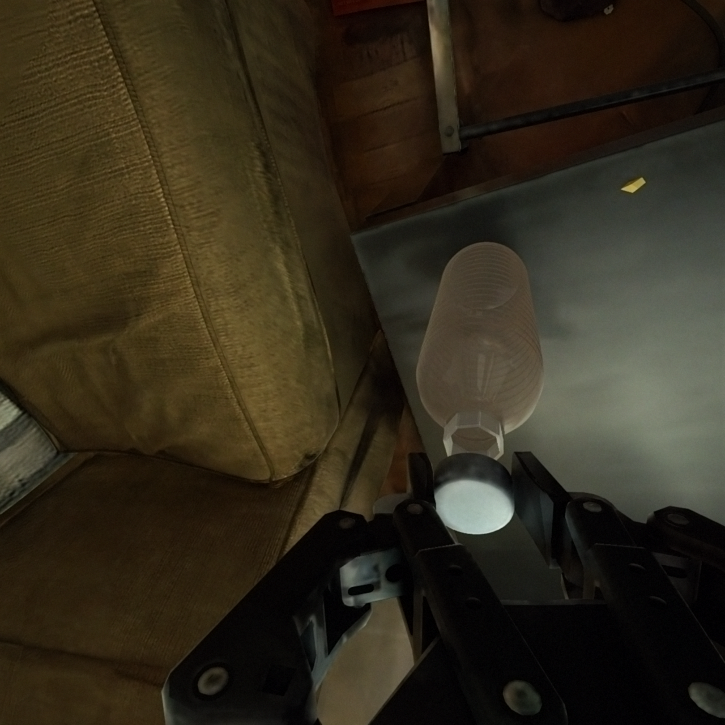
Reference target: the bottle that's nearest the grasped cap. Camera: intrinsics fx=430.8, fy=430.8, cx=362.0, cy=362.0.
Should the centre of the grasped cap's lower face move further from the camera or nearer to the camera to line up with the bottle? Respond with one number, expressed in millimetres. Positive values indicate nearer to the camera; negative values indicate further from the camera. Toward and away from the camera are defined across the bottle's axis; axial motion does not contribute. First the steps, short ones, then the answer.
Leading end at (471, 481), bottle at (472, 446)
Gap along the axis ≈ 17.6 mm
Pushed straight on, it lands at (472, 450)
Its miss has a component of 3.5 px further from the camera
Scale that way ≈ 1.83 px/mm
Offset = 3.5 / 1.83 = 1.9 mm
Answer: 1.9
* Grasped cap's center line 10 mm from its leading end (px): (470, 501)
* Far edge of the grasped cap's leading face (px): (469, 508)
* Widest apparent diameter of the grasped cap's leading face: 82 px
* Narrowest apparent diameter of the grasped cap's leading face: 56 px
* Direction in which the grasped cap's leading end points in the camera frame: [0.23, -0.51, 0.83]
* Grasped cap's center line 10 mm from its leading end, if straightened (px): (470, 501)
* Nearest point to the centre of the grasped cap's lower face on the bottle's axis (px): (471, 478)
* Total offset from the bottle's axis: 1.9 mm
